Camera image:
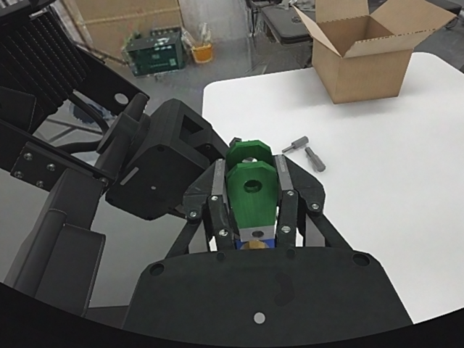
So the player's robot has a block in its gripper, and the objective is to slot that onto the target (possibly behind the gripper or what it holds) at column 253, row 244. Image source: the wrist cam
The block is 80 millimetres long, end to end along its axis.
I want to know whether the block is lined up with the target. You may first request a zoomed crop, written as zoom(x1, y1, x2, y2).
zoom(200, 190, 300, 290)
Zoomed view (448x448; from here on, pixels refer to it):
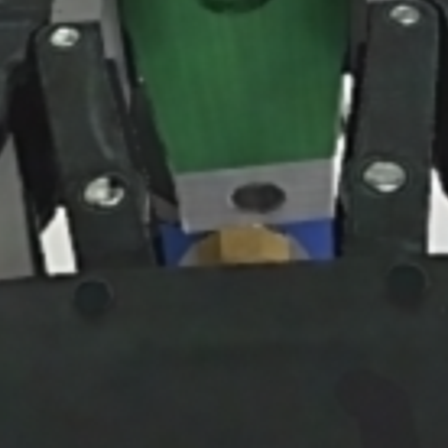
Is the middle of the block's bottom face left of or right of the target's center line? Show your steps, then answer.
Leading end at [253, 179], target at [239, 242]
Gap along the axis ≈ 26.1 mm
Pushed straight on, it lands at [263, 256]
Its miss has a component of 21.1 px right
Scale that way ≈ 5.23 px/mm
Offset = 21.1 / 5.23 = 4.0 mm
=> right
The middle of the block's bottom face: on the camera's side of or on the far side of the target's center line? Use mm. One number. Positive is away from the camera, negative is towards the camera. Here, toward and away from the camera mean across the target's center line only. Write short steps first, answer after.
Leading end at [253, 179], target at [239, 242]
Gap along the axis ≈ 26.1 mm
Pushed straight on, it lands at [263, 256]
Its miss has a component of 16.4 px towards the camera
Scale that way ≈ 4.66 px/mm
Offset = 16.4 / 4.66 = 3.5 mm
=> -3.5
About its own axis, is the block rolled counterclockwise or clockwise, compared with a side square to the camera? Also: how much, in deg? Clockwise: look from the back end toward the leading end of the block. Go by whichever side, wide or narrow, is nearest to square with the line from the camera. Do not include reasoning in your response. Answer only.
counterclockwise, 1 degree
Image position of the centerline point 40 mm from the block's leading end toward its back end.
[238, 32]
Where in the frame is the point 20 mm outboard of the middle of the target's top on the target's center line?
[231, 184]
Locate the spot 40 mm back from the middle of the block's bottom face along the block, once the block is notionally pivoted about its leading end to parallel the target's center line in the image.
[236, 31]
